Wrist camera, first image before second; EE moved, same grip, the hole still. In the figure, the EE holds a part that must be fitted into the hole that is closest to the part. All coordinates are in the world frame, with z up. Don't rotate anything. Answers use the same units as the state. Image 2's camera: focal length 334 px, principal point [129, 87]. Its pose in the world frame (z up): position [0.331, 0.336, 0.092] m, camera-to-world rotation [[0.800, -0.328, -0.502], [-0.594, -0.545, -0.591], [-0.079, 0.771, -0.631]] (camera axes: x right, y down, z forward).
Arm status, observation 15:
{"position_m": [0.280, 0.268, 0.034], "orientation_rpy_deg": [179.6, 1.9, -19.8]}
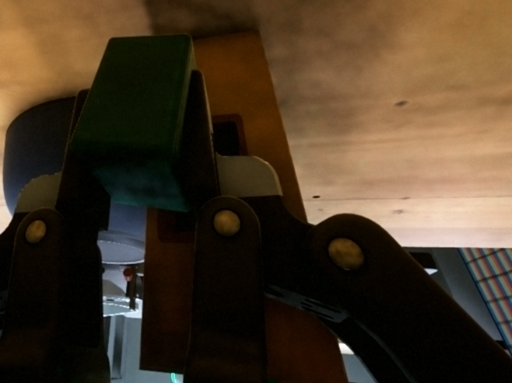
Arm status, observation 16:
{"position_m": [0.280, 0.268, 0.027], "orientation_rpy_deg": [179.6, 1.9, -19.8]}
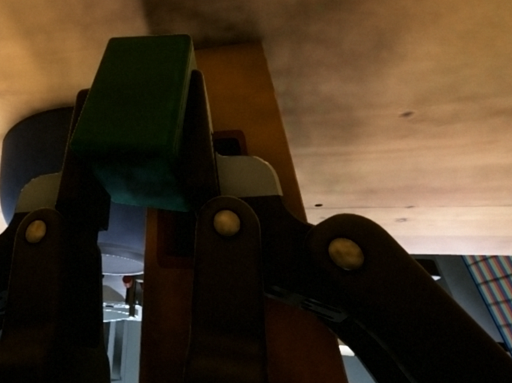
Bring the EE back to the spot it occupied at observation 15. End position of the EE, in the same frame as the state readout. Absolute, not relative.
[0.280, 0.268, 0.034]
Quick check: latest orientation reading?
[179.6, 1.9, -19.8]
